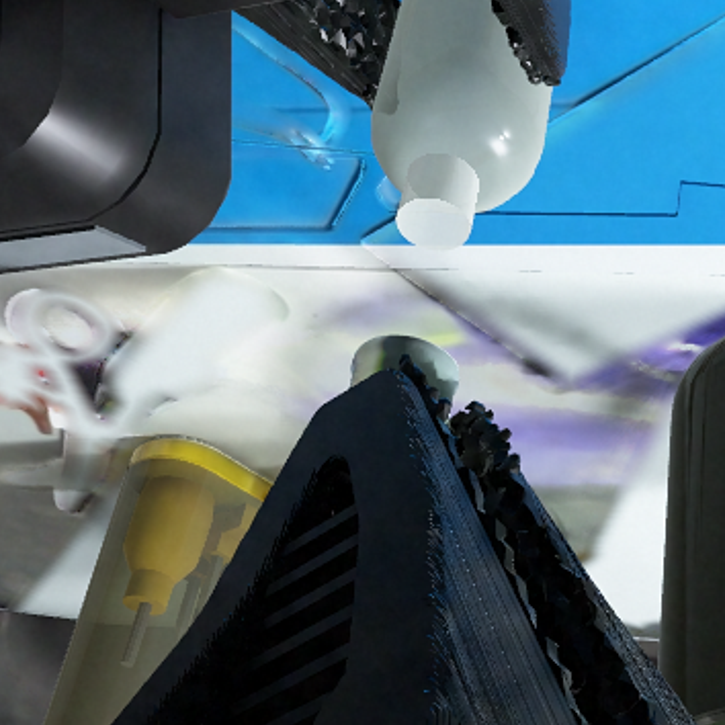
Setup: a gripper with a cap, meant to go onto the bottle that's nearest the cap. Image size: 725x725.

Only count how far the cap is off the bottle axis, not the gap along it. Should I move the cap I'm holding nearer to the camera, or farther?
I should move it nearer.
